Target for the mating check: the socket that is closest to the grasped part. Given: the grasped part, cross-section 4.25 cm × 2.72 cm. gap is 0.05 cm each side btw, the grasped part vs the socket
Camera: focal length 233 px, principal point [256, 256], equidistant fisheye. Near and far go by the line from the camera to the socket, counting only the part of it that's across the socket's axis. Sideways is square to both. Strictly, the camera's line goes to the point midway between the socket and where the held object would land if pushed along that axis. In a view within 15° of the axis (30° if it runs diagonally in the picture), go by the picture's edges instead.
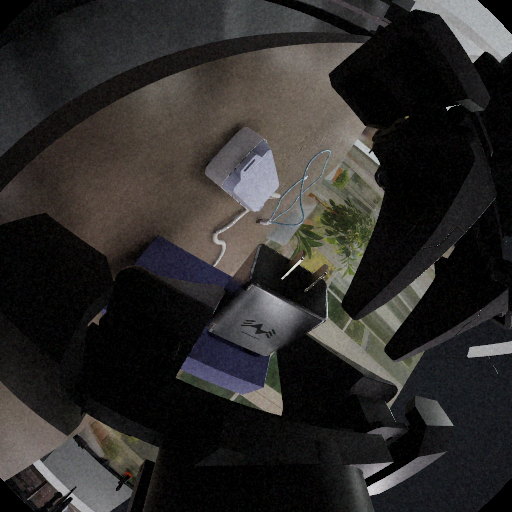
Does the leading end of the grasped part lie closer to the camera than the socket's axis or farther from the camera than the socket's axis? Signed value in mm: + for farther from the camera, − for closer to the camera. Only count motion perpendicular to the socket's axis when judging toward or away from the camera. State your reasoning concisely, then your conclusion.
Leading end at [242, 326], socket at [237, 331]
Gap along the axis ≈ 27.7 mm
Pushed straight in, it lands at [225, 341]
Its miss has a component of 16.3 px closer to the camera
Scale that way ≈ 1.16 px/mm
Offset = 16.3 / 1.16 = 14.1 mm
=> -14.1
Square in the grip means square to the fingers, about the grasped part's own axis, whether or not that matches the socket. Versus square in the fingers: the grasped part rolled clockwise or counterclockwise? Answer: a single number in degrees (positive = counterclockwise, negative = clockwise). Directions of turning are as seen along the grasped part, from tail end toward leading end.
1
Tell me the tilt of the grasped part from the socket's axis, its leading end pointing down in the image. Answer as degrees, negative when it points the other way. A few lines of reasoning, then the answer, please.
Leading end at [242, 326]
50 mm back along its center line: [291, 283]
If it were straight, that would be at [290, 282]
The difference has a component of 1.5 px down in the image
At about 2.17 px/mm, that's 1.5 / 2.17 = 0.7 mm
Its tail end leans asin(0.7 / 50) = 1° that way, so its leading end points up in the image
=> -1
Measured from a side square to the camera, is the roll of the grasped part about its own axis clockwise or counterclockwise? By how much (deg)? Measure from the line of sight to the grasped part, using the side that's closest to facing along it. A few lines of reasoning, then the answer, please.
Across its leading end, its midline runs from [211, 310] to [271, 339]
Square to the camera, that would run from [220, 299] to [265, 351]
So it's rolled about 29° counterclockwise
=> counterclockwise, 29 degrees
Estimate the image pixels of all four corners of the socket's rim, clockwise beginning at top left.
[217, 303], [266, 327], [259, 358], [205, 334]
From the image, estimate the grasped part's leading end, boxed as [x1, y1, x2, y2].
[203, 293, 274, 358]
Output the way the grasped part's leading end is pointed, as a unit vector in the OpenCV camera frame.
[-0.49, 0.60, 0.63]
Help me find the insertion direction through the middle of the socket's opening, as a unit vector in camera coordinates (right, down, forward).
[-0.48, 0.61, 0.63]
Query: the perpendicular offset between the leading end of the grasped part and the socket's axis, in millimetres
14.1 mm
